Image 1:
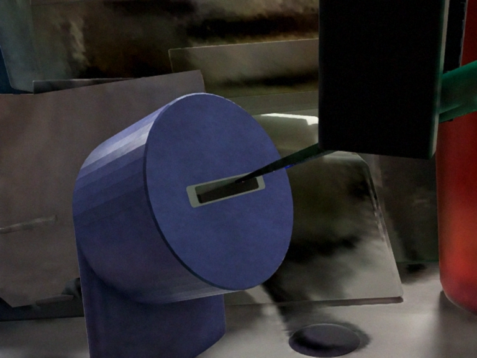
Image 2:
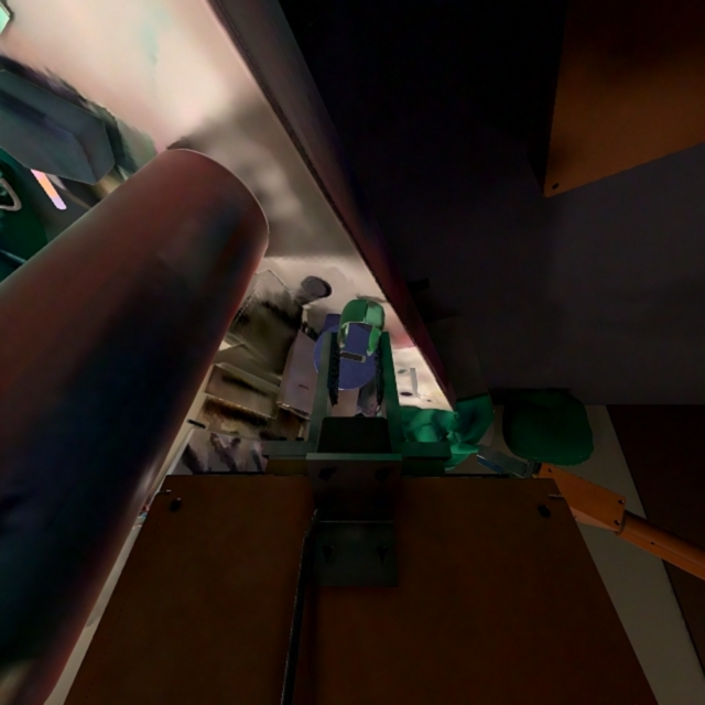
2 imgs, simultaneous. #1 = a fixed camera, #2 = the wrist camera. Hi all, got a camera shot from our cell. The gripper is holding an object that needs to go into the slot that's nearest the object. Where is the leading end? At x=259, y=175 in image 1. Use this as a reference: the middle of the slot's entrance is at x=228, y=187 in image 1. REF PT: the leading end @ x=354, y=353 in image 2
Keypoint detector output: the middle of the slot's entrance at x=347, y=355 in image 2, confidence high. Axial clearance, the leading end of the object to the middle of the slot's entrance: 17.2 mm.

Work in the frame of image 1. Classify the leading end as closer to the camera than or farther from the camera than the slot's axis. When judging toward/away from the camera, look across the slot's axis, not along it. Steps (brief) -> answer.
Leading end at x=259, y=175, slot at x=228, y=187
Gap along the axis ≈ 17.2 mm
Pushed straight in, it lands at x=219, y=189
Its miss has a component of 9.8 px closer to the camera
Scale that way ≈ 2.21 px/mm
Offset = 9.8 / 2.21 = 4.4 mm
Final answer: Closer

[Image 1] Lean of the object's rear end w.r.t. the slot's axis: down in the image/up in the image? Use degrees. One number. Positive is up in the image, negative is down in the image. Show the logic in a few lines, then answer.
Leading end at x=259, y=175
50 mm back along its center line: x=426, y=107
If it were straight, that would be at x=421, y=115
The difference has a component of 6.3 px up in the image
At about 4.4 px/mm, that's 6.3 / 4.4 = 1.4 mm
Its rear end leans asin(1.4 / 50) = 2° that way, so its leading end points down in the image
Final answer: +2

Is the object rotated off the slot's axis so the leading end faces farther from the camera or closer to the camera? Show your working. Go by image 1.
Leading end at x=259, y=175
50 mm back along its center line: x=426, y=107
If it were straight, that would be at x=421, y=115
The difference has a component of 8.5 px farther from the camera
At about 1.69 px/mm, that's 8.5 / 1.69 = 5.0 mm
Its rear end leans asin(5.0 / 50) = 6° that way, so its leading end points closer to the camera
Final answer: Closer

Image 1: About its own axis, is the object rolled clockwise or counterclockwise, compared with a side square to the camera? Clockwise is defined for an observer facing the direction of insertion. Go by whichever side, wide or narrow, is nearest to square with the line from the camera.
Clockwise
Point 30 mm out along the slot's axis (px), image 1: x=302, y=160
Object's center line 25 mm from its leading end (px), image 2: x=355, y=349
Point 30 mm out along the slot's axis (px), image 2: x=351, y=350
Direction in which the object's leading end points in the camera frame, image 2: [-0.02, 0.14, 0.99]
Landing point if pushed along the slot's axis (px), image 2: x=352, y=356
